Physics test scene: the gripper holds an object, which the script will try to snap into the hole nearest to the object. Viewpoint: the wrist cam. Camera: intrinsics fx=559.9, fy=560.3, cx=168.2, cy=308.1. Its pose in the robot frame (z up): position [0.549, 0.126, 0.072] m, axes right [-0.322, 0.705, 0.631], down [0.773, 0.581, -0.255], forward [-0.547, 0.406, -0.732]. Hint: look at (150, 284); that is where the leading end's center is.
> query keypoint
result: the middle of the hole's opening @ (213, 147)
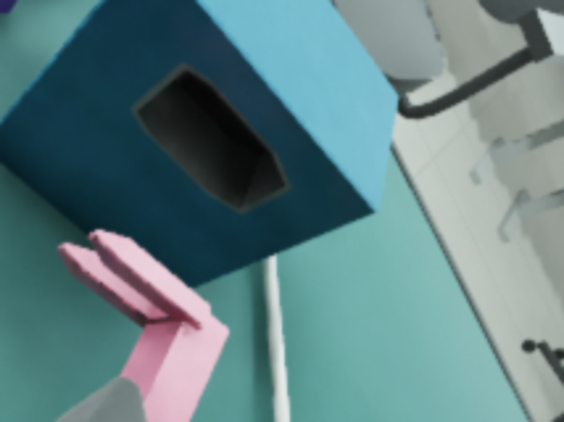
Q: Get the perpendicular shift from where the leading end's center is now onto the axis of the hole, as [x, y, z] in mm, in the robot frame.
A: [0.0, 1.2, -1.8]
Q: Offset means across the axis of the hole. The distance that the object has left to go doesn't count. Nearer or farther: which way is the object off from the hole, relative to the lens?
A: Nearer
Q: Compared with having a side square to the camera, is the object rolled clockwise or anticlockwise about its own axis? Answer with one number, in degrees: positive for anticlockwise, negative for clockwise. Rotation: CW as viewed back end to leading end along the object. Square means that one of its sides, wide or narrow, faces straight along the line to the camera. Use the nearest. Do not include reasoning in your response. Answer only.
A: -26
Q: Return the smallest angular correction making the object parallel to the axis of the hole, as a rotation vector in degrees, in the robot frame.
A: [0, -11, -2]
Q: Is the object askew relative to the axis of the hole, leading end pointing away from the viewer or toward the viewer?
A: Toward
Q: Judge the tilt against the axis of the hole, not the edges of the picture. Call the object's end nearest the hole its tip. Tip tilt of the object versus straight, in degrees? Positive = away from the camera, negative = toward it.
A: -11°
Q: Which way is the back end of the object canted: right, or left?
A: It's canted left.
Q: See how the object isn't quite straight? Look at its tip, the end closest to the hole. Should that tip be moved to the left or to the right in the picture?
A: Left
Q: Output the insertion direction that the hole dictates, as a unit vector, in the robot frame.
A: [-1.00, 0.00, 0.00]
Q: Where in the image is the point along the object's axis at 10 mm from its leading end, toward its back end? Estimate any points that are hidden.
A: (118, 344)
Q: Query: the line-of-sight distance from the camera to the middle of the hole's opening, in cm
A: 10.4 cm
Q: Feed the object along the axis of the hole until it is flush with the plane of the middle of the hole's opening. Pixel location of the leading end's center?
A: (216, 138)
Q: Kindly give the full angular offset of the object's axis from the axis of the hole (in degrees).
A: 12
